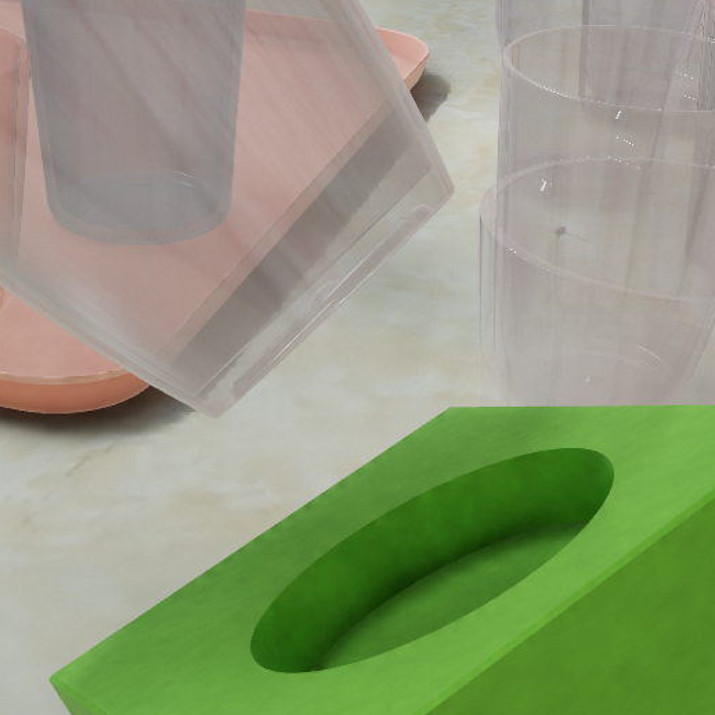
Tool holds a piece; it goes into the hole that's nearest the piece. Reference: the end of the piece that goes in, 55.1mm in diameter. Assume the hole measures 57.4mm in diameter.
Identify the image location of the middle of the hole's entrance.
(427, 553)

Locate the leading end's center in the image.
(335, 307)

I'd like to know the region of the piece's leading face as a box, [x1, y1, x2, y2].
[213, 189, 459, 423]

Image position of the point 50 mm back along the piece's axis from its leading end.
(89, 43)

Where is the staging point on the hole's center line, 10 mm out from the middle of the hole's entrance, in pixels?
(394, 494)

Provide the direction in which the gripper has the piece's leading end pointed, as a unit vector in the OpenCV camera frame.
[0.69, 0.72, 0.13]

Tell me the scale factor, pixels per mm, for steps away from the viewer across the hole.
2.2

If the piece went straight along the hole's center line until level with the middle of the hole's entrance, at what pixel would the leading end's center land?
(445, 512)

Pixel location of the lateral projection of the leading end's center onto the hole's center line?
(309, 337)

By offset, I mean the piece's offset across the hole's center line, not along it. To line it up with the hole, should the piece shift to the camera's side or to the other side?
the camera's side

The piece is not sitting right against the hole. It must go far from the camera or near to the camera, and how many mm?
Near to the camera, by 13.3 mm.

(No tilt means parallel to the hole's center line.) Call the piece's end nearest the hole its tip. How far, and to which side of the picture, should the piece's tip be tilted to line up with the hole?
15° to the left

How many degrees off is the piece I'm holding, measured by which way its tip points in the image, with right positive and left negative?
15°

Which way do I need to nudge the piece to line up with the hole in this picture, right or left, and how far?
Left, 5.2 mm

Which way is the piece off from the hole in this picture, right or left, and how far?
Right, 5.2 mm

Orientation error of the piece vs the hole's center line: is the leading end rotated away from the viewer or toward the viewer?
Toward

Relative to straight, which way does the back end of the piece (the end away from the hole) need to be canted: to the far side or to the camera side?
Camera side

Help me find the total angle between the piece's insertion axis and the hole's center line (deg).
17°
